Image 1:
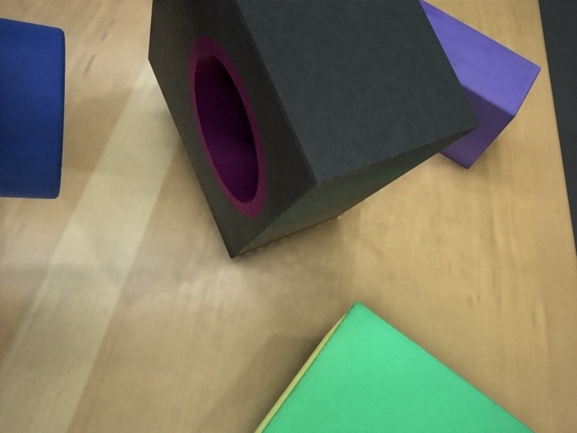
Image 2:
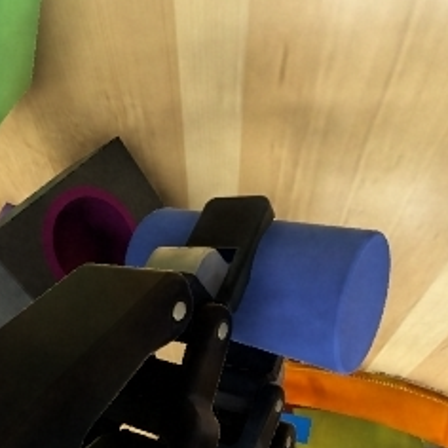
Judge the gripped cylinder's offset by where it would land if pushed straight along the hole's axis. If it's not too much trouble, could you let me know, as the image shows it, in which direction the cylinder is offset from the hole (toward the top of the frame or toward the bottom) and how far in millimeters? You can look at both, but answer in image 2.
Toward the bottom of the frame, 14 mm

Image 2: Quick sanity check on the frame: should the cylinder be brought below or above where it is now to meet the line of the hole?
Above

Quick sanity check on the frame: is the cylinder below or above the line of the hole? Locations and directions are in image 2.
Below

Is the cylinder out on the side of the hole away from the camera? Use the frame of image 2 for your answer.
No

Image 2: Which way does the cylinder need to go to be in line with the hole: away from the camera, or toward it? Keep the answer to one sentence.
It needs to go away from the camera.

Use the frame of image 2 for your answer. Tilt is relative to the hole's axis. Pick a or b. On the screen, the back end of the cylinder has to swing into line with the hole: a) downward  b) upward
b

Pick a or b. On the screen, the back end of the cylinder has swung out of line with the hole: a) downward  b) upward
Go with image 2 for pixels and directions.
a
